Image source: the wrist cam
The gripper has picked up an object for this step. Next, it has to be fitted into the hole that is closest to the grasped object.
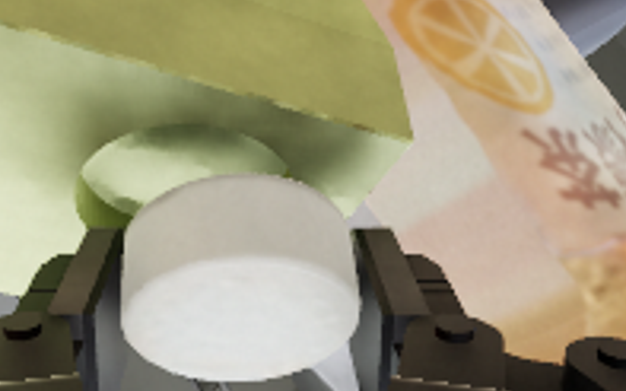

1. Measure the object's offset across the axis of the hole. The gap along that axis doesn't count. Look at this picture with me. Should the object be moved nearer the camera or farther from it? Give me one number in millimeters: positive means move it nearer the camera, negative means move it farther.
-2.0 mm
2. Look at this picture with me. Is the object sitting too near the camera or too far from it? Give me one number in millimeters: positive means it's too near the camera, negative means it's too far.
+2.0 mm
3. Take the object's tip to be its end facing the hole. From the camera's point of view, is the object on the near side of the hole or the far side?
The near side.
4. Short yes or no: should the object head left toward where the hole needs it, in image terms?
Yes
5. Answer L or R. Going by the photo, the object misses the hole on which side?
R
